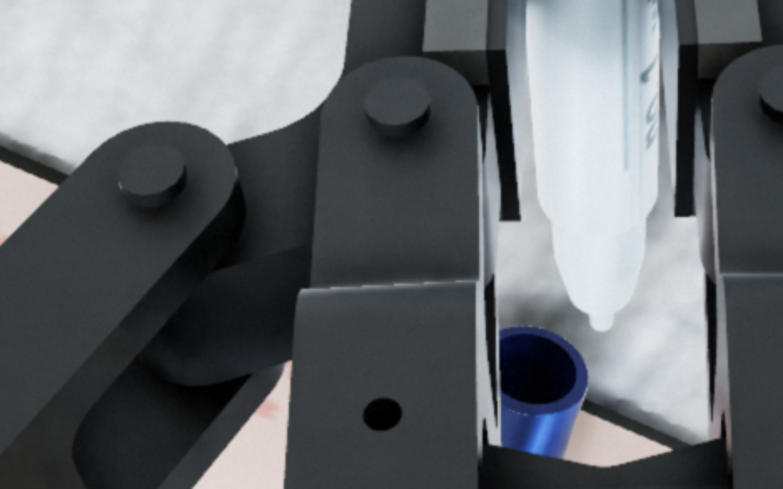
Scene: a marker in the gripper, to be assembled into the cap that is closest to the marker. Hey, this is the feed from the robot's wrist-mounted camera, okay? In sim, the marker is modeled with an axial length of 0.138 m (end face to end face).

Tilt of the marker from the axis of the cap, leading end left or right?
Right
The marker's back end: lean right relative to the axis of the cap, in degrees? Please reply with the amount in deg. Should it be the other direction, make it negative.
-11.0
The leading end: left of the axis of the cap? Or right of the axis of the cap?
Right
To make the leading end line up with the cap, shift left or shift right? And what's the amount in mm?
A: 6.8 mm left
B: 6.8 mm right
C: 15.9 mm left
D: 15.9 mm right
A
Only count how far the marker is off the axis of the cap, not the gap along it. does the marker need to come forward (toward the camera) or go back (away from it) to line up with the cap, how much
forward, 5.5 mm
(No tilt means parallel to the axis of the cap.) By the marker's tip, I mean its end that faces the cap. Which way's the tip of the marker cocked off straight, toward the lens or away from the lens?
Away
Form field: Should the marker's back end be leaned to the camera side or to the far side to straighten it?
The back end should be leaned 10.9° to the far side.
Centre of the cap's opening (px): [531, 368]
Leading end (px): [601, 321]
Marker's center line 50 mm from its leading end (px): [593, 48]
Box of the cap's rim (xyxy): [486, 333, 576, 404]
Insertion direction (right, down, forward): [-0.20, 0.71, 0.68]
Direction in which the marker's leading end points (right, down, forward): [0.03, 0.62, 0.79]
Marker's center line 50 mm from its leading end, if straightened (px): [698, 10]
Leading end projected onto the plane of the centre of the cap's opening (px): [591, 353]
